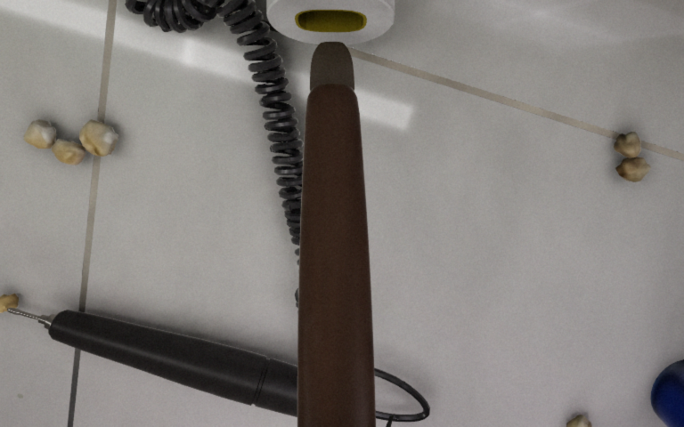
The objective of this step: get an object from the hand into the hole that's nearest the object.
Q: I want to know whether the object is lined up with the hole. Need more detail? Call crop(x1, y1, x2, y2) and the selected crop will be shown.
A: crop(220, 10, 450, 240)
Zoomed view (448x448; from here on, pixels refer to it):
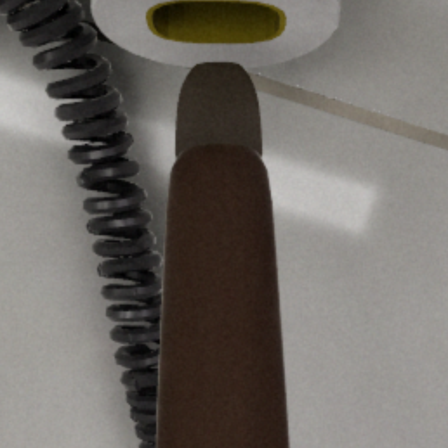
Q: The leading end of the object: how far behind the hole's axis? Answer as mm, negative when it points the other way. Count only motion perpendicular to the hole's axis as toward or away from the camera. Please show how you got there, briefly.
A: Leading end at [217, 64], hole at [216, 23]
Gap along the axis ≈ 5.7 mm
Pushed straight in, it lands at [217, 32]
Its miss has a component of 9.9 px away from the viewer
Scale that way ≈ 2.42 px/mm
Offset = 9.9 / 2.42 = 4.1 mm
=> 4.1
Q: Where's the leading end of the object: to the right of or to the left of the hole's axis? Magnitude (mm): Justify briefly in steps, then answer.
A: Leading end at [217, 64], hole at [216, 23]
Gap along the axis ≈ 5.7 mm
Pushed straight in, it lands at [217, 32]
Its miss has a component of 1.7 px to the right
Scale that way ≈ 5.55 px/mm
Offset = 1.7 / 5.55 = 0.3 mm
=> 0.3 mm right
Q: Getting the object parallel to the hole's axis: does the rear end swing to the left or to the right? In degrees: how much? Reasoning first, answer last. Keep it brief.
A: Leading end at [217, 64]
50 mm back along its center line: [220, 295]
If it were straight, that would be at [215, 336]
The difference has a component of 4.3 px to the right
At about 5.87 px/mm, that's 4.3 / 5.87 = 0.7 mm
Its rear end leans asin(0.7 / 50) = 1° that way, so its leading end points to the left
=> 1 degree left
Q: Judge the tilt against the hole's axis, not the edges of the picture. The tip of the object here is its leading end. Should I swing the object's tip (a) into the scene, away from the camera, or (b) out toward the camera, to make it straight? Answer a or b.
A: b
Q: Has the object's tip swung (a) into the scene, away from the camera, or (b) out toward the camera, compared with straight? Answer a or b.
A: a
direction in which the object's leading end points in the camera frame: [-0.02, -0.90, 0.43]
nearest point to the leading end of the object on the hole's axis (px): [216, 55]
